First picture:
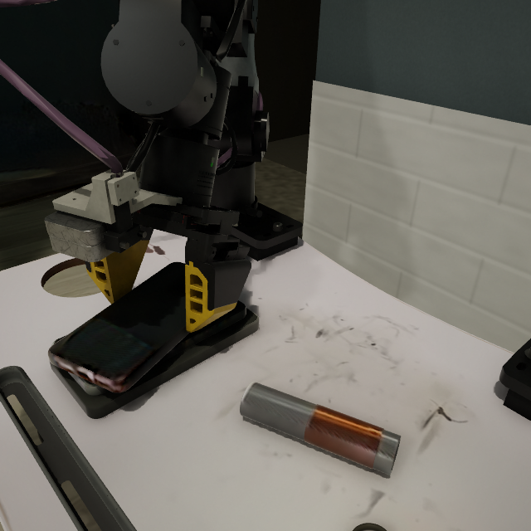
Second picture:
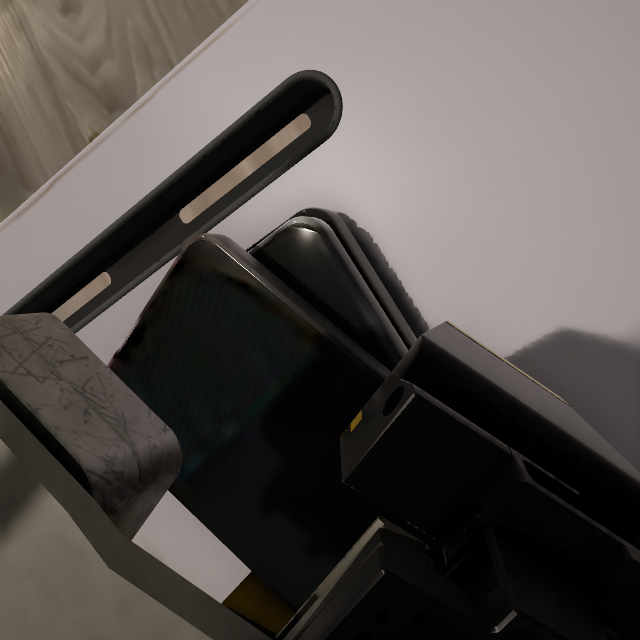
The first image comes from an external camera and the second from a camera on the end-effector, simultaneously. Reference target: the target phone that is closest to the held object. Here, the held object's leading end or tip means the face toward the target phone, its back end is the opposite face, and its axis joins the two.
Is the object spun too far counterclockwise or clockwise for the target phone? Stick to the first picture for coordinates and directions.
Counterclockwise
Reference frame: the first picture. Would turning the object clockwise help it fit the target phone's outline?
Yes.
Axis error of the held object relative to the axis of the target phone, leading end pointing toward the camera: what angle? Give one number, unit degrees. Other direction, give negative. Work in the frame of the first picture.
1
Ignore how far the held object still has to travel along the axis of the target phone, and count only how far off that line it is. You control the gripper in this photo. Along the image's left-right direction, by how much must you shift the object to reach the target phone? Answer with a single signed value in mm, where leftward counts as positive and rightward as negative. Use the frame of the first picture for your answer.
-0.7 mm
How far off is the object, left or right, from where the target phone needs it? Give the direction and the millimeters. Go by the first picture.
0.7 mm left
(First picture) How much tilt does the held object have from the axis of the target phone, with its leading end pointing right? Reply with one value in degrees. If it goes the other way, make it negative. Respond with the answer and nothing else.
0
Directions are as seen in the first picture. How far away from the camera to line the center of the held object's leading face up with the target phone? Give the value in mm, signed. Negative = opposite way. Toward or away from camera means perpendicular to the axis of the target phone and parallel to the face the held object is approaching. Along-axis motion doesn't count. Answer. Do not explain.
0.3
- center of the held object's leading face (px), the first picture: x=153, y=320
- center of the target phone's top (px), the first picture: x=154, y=323
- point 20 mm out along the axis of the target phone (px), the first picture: x=152, y=303
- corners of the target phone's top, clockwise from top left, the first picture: x=46, y=342, x=201, y=275, x=249, y=306, x=89, y=390
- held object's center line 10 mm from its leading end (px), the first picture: x=152, y=310
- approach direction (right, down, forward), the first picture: [-0.02, 0.86, 0.50]
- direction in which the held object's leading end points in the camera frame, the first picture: [-0.02, 0.87, 0.49]
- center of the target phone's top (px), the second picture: x=347, y=483
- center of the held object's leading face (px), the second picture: x=342, y=485
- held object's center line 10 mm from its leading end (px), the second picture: x=331, y=496
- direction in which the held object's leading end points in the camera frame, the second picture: [0.35, -0.10, 0.93]
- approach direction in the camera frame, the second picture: [0.36, -0.10, 0.93]
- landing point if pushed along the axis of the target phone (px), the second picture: x=346, y=481
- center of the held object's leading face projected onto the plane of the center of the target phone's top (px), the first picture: x=153, y=323
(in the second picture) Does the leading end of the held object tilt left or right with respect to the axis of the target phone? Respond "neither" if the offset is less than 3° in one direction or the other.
neither
